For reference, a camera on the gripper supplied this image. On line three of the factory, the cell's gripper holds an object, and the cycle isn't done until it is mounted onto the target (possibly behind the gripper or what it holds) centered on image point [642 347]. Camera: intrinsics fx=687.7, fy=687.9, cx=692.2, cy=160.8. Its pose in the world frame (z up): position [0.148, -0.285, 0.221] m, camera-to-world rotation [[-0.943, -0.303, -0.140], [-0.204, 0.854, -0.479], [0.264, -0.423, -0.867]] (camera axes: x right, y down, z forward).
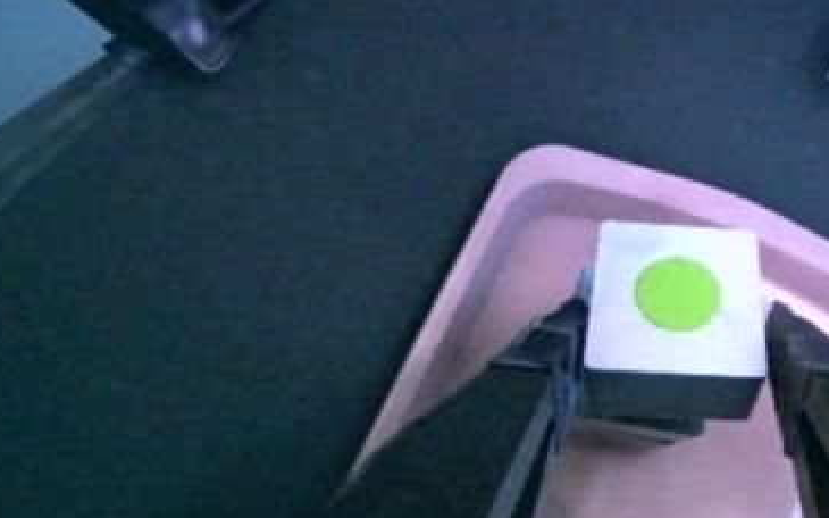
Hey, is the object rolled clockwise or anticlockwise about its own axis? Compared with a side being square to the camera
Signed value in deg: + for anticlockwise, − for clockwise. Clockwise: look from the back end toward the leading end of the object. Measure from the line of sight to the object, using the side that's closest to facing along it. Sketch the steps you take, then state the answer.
Across its leading end, its midline runs from (591, 338) to (746, 346)
Square to the camera, that would run from (593, 329) to (746, 355)
So it's rolled about 7° anticlockwise
=> 7

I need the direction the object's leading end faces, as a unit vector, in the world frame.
[-0.21, 0.27, -0.94]

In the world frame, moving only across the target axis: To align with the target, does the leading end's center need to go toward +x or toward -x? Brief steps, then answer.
Move to the right ≈ -4.2 mm, along [-0.98, -0.21, 0.00]
Move toward the bottom of the picture ≈ -0.8 mm, along [-0.21, 0.98, 0.00]
x: -4.2 × -0.98 + -0.8 × -0.21 = 4.3 mm
=> +x

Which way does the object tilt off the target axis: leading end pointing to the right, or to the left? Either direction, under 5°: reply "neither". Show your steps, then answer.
Leading end at (669, 342)
20 mm back along its center line: (677, 295)
If it were straight, that would be at (692, 324)
The difference has a component of 13.5 px to the left
At about 4.55 px/mm, that's 13.5 / 4.55 = 3.0 mm
Its back end leans asin(3.0 / 20) = 9° that way, so its leading end points to the right
=> Right

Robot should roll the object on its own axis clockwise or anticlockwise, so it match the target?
clockwise

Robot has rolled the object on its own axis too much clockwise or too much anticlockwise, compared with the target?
anticlockwise

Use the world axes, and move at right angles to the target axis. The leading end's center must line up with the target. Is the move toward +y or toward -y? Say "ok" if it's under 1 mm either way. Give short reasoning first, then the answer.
Move to the right ≈ -4.2 mm, along [-0.98, -0.21, 0.00]
Move toward the bottom of the picture ≈ -0.8 mm, along [-0.21, 0.98, 0.00]
y: -4.2 × -0.21 + -0.8 × 0.98 = 0.1 mm
=> ok

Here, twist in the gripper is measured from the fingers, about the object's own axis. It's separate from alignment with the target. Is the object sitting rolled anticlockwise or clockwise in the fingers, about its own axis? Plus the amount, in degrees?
0°

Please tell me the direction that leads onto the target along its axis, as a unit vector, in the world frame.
[0.00, 0.00, -1.00]

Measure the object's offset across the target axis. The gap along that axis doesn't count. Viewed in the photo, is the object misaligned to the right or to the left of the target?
Right

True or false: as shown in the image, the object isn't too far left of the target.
True

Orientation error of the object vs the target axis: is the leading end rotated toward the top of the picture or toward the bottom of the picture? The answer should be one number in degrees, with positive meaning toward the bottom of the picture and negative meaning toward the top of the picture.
18

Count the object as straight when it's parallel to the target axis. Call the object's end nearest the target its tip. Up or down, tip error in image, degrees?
Down 18°
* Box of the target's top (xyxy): [552, 261, 721, 438]
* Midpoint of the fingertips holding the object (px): (674, 311)
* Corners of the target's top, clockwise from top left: (584, 261), (721, 291), (704, 438), (552, 411)
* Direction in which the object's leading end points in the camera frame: [-0.11, 0.69, 0.72]
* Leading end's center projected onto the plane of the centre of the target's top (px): (658, 351)
